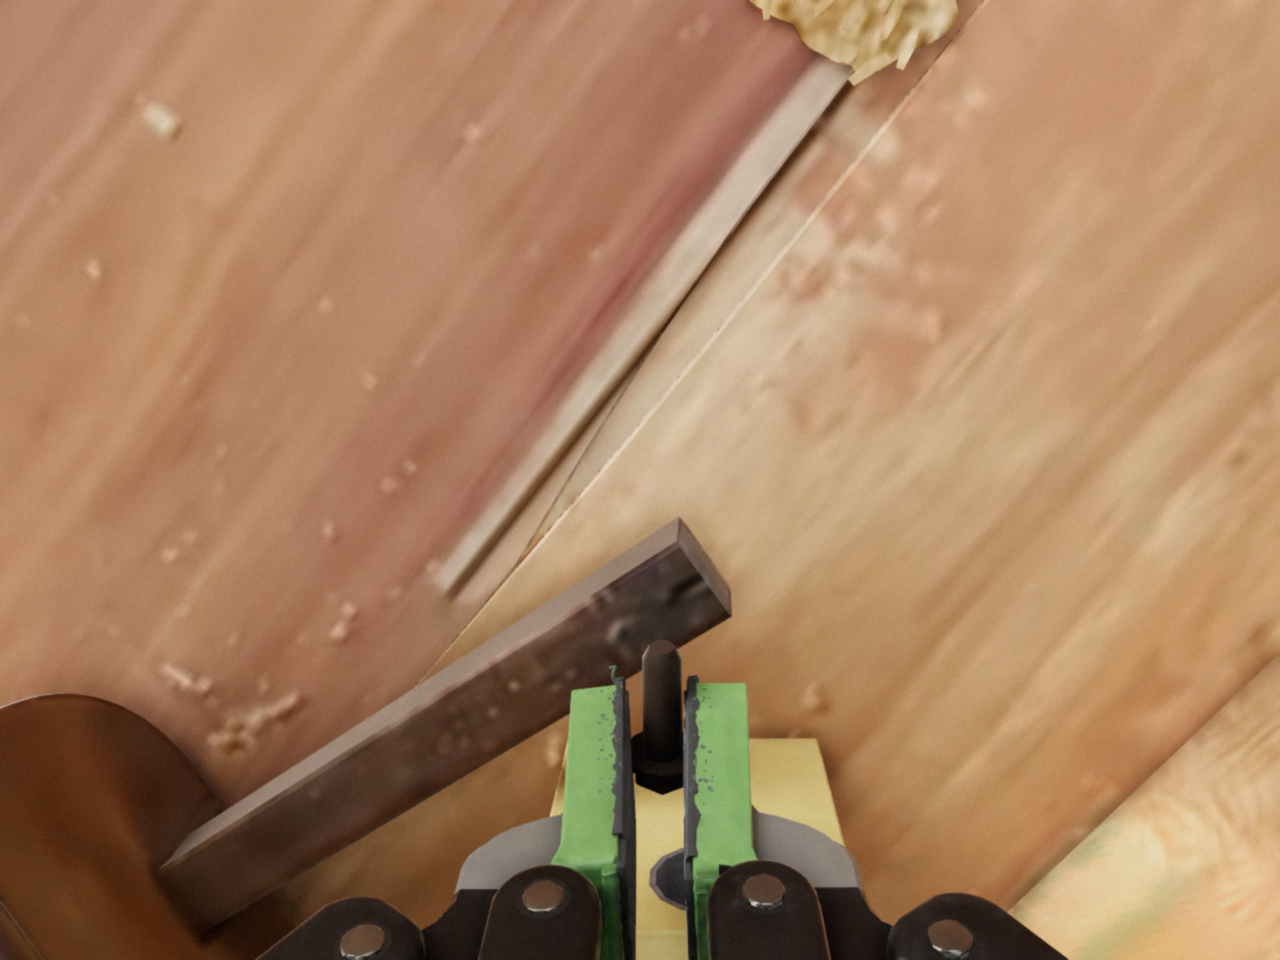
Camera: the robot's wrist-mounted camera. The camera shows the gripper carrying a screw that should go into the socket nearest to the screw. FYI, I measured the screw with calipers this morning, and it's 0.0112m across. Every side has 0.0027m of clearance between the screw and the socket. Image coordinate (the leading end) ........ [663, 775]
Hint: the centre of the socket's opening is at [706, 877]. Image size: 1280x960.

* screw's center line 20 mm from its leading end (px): [661, 661]
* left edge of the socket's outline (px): [655, 877]
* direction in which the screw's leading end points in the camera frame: [0.02, 0.91, 0.40]
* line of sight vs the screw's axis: 50°
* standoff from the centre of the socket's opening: 0.0236 m
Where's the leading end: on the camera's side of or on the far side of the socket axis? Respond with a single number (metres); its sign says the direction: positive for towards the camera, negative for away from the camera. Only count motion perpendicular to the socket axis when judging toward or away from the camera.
0.0100
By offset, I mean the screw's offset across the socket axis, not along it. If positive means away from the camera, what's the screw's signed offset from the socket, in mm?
-10.0 mm
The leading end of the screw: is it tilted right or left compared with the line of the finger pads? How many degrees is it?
left, 1°
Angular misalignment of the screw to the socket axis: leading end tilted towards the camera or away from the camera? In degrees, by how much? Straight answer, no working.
away, 11°
